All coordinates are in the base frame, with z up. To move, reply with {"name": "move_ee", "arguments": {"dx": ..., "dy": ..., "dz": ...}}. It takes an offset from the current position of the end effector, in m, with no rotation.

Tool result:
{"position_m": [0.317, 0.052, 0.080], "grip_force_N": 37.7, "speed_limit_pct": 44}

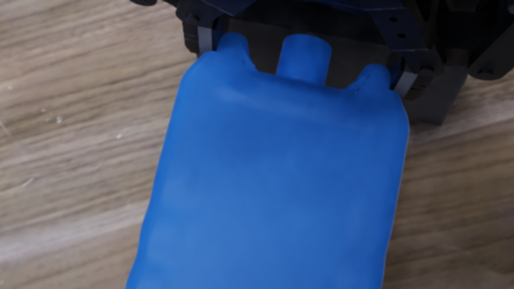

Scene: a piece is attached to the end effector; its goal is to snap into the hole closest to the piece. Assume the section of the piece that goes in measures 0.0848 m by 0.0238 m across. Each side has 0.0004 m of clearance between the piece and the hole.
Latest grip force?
37.7 N

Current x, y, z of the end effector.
[0.317, 0.052, 0.080]
